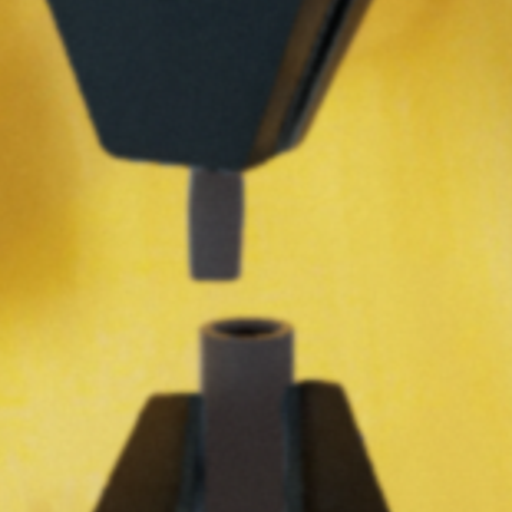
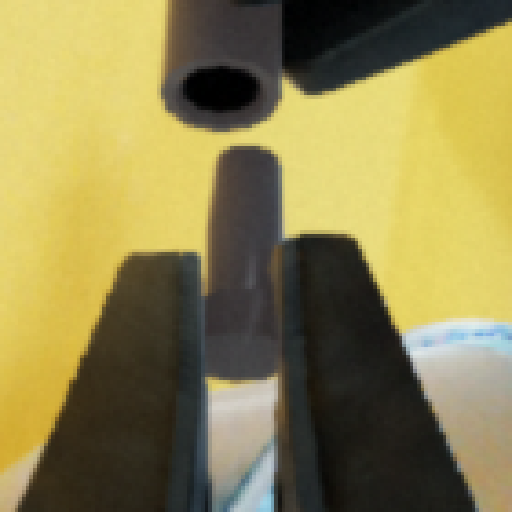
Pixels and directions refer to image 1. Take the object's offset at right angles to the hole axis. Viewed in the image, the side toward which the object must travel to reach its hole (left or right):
Right

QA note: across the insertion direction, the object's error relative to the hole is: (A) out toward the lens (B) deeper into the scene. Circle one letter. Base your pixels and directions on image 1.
A

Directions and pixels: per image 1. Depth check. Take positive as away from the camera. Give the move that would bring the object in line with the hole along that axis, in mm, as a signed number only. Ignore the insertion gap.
+1
